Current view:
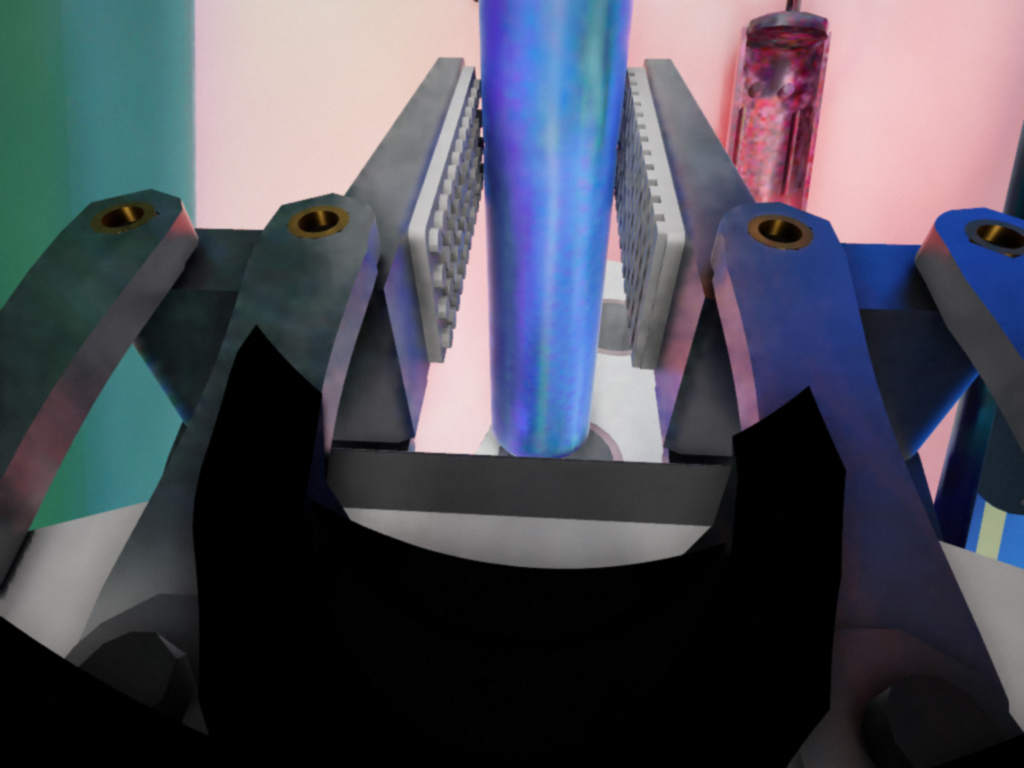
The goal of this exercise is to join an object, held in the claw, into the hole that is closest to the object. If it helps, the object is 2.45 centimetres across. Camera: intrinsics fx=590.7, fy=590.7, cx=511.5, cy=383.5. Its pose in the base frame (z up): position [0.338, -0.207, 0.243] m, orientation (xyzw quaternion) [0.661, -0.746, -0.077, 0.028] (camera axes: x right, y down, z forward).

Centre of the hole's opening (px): [560, 458]
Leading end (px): [540, 432]
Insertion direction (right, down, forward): [-0.01, 0.75, 0.66]
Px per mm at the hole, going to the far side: 3.0
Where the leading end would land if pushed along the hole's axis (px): [539, 438]
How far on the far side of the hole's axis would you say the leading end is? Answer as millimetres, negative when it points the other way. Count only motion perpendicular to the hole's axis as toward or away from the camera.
6.4
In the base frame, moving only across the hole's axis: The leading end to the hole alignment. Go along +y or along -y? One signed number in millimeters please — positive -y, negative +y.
4.7
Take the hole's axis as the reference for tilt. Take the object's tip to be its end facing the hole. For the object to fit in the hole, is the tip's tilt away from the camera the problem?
No
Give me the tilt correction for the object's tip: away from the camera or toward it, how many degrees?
Away from the camera, 4°
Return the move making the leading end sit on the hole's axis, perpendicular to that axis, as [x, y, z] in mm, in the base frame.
[-4.3, -4.7, 5.5]
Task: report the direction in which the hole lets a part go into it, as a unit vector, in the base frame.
[-0.83, 0.14, -0.54]
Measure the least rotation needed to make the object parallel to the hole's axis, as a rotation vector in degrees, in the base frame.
[0, -4, -1]
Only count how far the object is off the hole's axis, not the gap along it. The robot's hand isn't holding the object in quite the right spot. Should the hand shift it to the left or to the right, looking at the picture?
It should shift it to the right.
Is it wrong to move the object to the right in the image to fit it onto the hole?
No
